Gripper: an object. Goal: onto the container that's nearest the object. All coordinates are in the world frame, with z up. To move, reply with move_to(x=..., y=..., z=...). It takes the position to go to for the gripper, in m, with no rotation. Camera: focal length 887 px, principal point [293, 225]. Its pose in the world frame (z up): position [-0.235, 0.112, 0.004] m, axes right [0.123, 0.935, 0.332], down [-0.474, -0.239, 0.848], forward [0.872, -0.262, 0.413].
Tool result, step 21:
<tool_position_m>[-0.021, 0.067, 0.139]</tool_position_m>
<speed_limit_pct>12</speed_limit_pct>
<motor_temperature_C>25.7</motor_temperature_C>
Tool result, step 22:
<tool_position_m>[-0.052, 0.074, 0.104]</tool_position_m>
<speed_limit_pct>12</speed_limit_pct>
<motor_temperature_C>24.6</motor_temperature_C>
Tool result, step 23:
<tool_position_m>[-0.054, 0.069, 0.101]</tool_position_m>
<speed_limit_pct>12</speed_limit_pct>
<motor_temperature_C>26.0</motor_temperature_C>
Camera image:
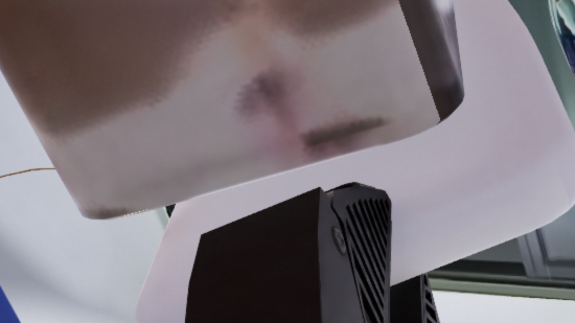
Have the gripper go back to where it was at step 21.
move_to(x=-0.021, y=0.067, z=0.139)
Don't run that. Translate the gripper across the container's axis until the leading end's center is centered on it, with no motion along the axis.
move_to(x=-0.047, y=0.066, z=0.101)
